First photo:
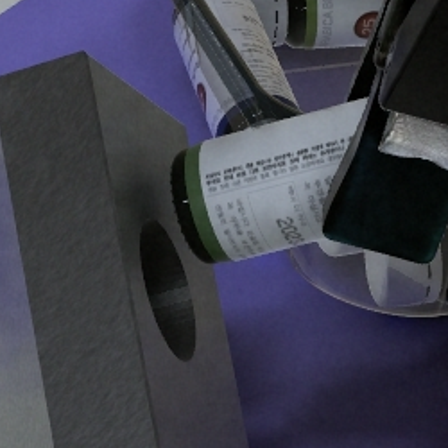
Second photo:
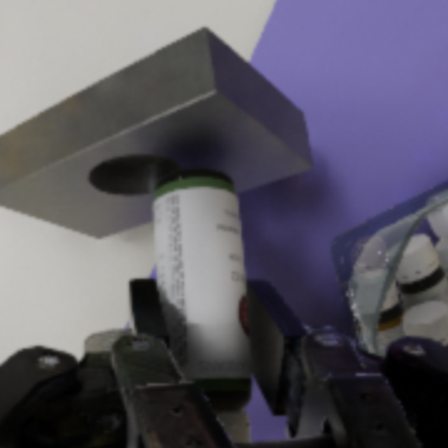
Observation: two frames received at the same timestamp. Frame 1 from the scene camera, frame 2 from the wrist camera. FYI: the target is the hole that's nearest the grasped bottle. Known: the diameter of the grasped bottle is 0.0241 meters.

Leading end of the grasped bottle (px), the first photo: [188, 209]
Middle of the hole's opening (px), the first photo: [168, 289]
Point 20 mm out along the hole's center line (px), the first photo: [267, 263]
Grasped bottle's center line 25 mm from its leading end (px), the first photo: [310, 177]
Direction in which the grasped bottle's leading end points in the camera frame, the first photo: [-0.92, 0.24, 0.31]
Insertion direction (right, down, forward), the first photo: [-0.92, 0.26, 0.30]
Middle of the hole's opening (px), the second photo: [135, 176]
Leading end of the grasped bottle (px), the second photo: [193, 181]
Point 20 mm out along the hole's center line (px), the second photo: [139, 240]
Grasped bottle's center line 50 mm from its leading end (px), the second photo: [205, 356]
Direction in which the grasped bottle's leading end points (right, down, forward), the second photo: [-0.02, -0.95, 0.31]
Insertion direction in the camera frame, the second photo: [-0.04, -0.95, 0.32]
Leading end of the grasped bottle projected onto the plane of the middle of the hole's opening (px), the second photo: [192, 165]
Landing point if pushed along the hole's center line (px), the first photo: [163, 216]
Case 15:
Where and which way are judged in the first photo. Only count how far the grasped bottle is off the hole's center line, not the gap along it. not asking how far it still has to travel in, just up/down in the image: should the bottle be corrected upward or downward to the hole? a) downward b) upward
a
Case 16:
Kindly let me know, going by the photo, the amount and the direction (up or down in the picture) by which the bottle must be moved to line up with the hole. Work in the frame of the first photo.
Down, 14.0 mm
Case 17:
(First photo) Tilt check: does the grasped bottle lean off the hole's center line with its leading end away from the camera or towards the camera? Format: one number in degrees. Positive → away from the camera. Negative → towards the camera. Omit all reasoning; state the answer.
1
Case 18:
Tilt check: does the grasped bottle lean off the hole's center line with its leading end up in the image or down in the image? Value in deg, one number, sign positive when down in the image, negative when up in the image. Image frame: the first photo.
-1
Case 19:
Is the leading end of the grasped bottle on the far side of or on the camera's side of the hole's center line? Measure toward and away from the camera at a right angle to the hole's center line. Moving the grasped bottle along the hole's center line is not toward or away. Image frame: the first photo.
Far side
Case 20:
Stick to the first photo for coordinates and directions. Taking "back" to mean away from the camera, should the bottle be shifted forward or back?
forward
